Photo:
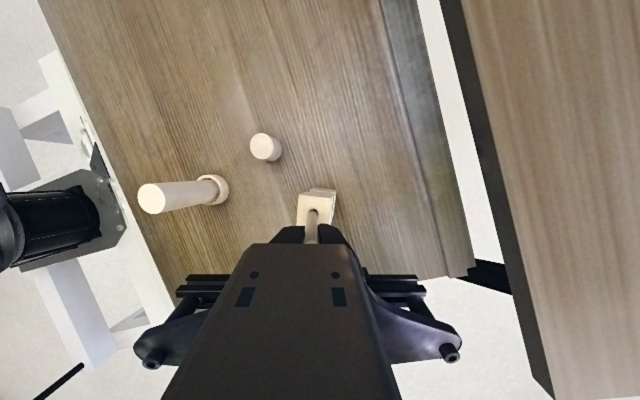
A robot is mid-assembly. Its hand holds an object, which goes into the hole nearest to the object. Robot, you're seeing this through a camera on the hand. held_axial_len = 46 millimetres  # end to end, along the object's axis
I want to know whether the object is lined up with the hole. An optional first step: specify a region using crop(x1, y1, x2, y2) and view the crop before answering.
crop(270, 170, 370, 270)
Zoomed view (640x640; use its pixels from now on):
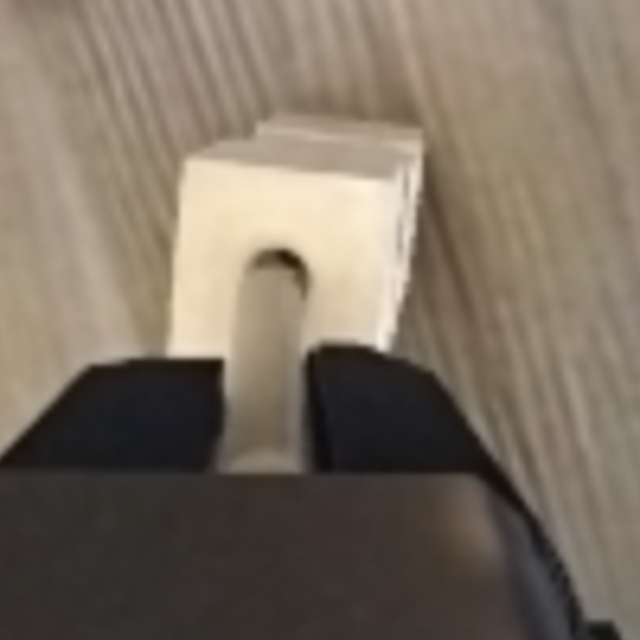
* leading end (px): [266, 297]
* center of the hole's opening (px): [276, 281]
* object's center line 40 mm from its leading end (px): [263, 457]
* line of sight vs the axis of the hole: 15.7°
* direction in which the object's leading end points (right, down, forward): [-0.03, -0.29, 0.96]
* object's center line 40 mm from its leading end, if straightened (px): [198, 398]
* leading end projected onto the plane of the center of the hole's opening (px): [280, 278]
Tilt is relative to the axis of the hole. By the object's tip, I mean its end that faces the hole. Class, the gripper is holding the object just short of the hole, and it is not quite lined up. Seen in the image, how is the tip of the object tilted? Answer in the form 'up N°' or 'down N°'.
up 8.4°
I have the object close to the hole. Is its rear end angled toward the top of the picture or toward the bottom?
Bottom
